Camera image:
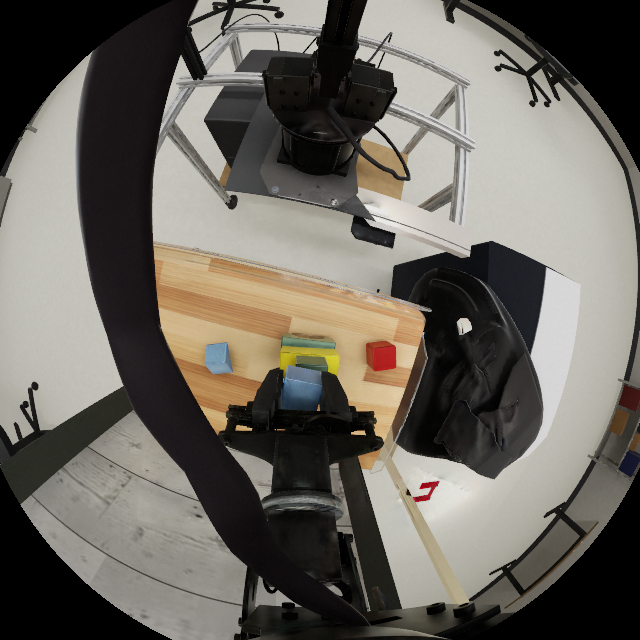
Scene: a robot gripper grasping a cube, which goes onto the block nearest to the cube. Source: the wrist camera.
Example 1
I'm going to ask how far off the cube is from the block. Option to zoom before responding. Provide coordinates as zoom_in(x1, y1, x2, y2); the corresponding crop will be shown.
zoom_in(250, 330, 360, 440)
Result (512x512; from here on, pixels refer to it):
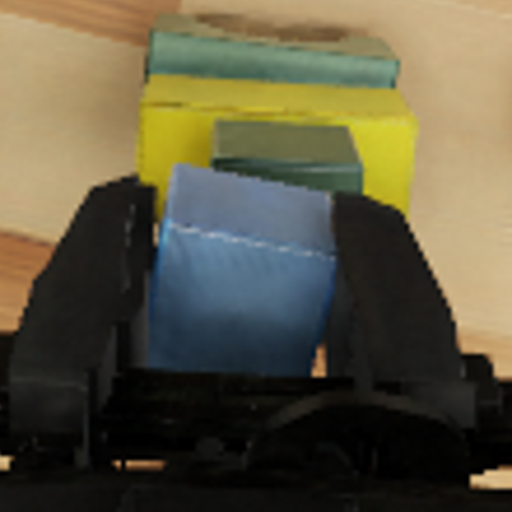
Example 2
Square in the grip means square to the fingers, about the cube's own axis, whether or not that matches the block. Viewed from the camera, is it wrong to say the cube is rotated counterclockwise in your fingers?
Yes
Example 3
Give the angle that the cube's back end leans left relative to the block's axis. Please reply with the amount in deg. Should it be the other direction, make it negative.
0.1
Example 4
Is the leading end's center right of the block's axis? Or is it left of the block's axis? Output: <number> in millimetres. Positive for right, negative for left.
-9.0
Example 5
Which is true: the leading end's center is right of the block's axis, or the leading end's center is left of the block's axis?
Left
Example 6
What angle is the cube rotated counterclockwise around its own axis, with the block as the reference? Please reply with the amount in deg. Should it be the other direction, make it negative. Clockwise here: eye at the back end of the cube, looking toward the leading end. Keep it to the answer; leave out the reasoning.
-8.8
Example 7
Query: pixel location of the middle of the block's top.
(283, 235)
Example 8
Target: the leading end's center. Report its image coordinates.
(235, 247)
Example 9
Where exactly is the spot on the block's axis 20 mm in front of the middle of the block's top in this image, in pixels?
(288, 275)
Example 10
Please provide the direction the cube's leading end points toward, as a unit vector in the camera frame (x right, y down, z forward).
[-0.08, -0.13, 0.99]
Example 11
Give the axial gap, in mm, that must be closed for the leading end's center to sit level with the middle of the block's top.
Hard to tell at this size: about 1 to 23 mm. A closer look would help.
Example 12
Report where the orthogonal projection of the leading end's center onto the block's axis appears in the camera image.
(284, 246)
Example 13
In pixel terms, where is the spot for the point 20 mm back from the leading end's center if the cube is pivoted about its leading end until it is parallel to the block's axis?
(236, 289)
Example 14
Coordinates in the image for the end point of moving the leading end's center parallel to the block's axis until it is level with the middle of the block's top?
(235, 236)
